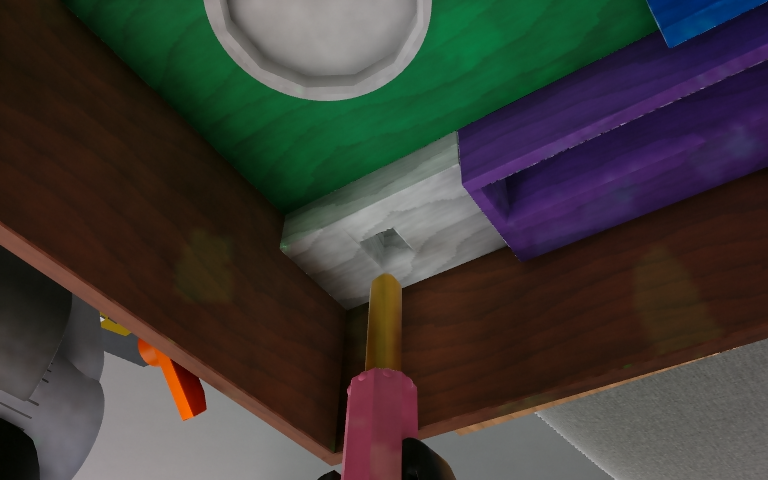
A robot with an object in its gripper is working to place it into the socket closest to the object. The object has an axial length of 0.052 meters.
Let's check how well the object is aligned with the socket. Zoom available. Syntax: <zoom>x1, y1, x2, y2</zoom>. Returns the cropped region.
<zoom>250, 200, 530, 480</zoom>
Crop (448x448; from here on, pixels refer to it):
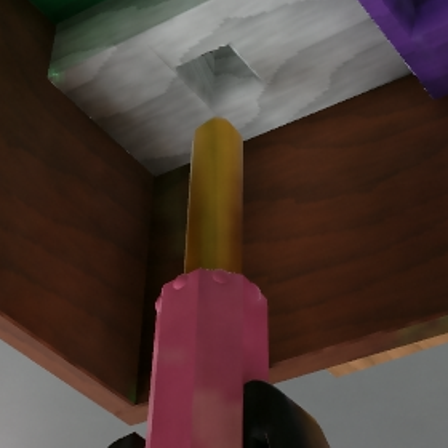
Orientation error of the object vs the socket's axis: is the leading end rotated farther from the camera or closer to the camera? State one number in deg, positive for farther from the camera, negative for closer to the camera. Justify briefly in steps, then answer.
If it were straight, the object would be seen about 49° from end-on
It's seen about 40° from end-on
Its tail end leans 49 - 40 = 9° closer to the camera, so its leading end points farther from the camera
Answer: 9
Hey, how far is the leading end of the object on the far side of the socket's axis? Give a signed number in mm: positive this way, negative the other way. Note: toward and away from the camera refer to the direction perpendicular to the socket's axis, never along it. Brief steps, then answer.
Leading end at (217, 125), socket at (220, 76)
Gap along the axis ≈ 8.9 mm
Pushed straight in, it lands at (219, 74)
Its miss has a component of 1.7 px closer to the camera
Scale that way ≈ 5.22 px/mm
Offset = 1.7 / 5.22 = 0.3 mm
Answer: -0.3
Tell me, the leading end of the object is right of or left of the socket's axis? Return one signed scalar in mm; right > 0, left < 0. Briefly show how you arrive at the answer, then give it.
Leading end at (217, 125), socket at (220, 76)
Gap along the axis ≈ 8.9 mm
Pushed straight in, it lands at (219, 74)
Its miss has a component of 0.6 px left
Scale that way ≈ 7.57 px/mm
Offset = 0.6 / 7.57 = 0.1 mm
Answer: -0.1
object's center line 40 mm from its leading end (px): (208, 389)
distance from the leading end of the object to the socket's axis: 0.3 mm
